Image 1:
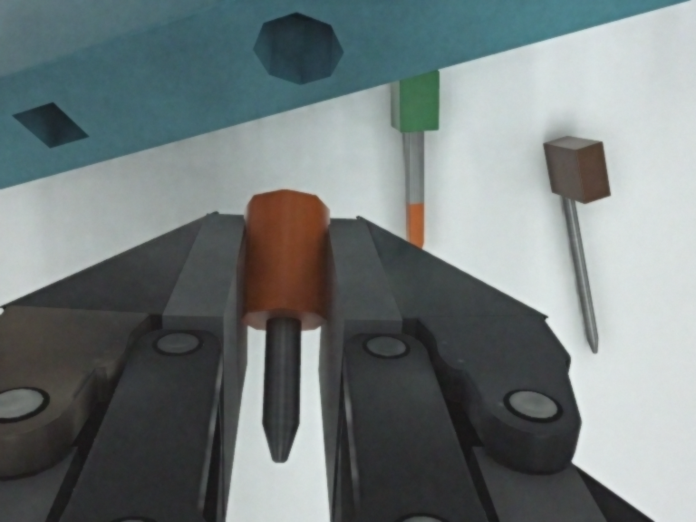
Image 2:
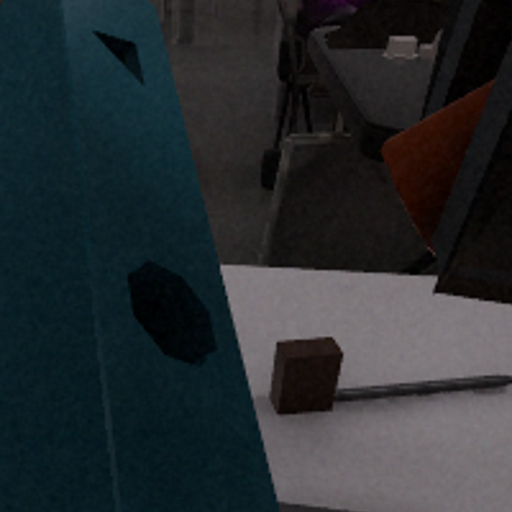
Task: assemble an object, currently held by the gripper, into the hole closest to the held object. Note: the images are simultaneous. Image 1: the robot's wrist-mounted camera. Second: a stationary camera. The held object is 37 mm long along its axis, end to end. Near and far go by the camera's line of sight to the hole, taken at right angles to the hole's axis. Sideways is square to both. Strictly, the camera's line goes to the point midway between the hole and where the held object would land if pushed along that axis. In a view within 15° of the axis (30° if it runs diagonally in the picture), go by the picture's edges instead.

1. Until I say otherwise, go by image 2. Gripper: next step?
Swing the object's back end 8° toward the top of the picture and 6° nearer to the camera, pivoting on its leading end. Move the object 4.9 mm toward the top of the picture and 2.1 mm nearer to the camera. Then guide it straight in.
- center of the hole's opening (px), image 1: (298, 50)
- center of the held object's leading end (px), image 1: (287, 207)
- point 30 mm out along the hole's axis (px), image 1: (287, 194)
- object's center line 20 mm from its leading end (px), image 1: (283, 336)
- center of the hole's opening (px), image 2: (173, 312)
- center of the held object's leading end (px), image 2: (408, 199)
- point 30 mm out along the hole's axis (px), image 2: (388, 152)
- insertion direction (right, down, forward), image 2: [-0.64, 0.46, 0.61]
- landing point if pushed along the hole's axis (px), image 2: (203, 339)
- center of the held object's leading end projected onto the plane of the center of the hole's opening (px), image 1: (297, 75)
